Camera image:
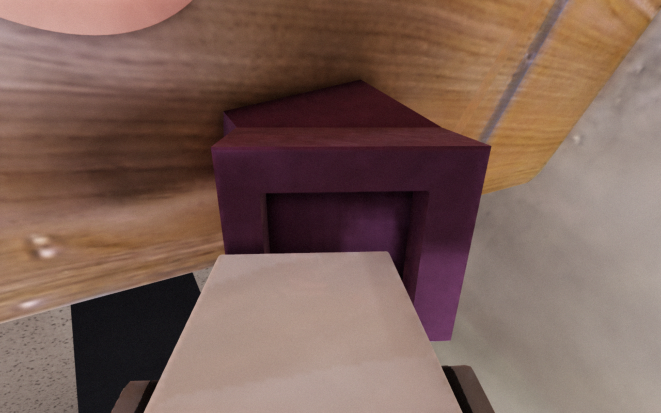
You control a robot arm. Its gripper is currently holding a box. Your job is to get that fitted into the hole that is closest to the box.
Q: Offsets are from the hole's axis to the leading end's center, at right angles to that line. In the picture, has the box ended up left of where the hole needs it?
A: Yes
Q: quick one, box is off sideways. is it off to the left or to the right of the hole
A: to the left
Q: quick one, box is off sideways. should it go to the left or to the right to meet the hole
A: to the right
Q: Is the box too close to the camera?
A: No.
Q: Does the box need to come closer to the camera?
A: Yes.
